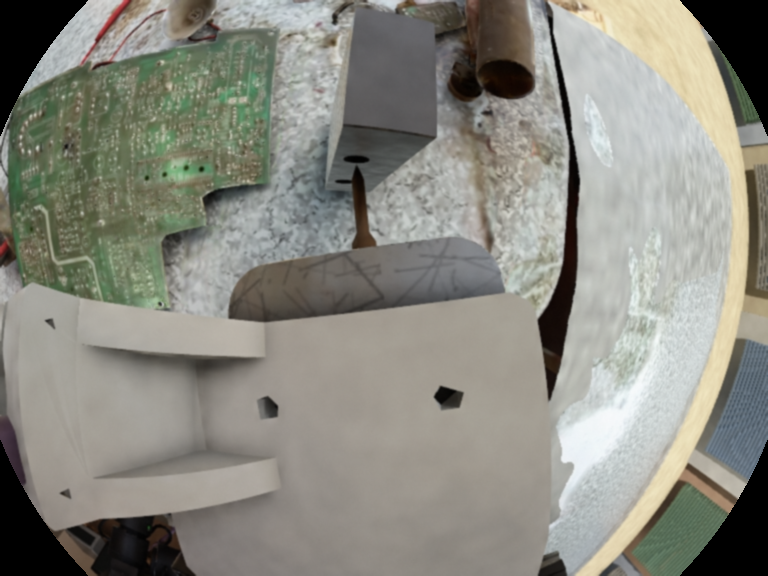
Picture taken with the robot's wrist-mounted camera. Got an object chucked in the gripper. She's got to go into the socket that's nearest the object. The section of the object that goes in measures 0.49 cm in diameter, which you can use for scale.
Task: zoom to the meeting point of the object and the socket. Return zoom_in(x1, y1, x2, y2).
zoom_in(310, 140, 410, 240)
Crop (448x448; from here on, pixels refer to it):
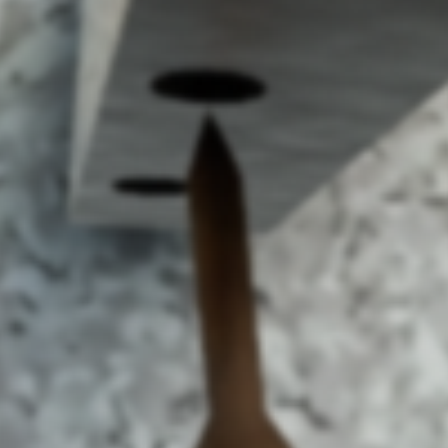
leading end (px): [207, 104]
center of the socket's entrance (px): [208, 87]
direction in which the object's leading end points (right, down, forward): [-0.10, -0.98, -0.14]
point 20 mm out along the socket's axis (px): [196, 306]
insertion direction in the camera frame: [0.04, -0.99, -0.15]
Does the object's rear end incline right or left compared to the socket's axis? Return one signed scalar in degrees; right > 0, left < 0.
8
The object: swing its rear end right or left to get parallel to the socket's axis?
left
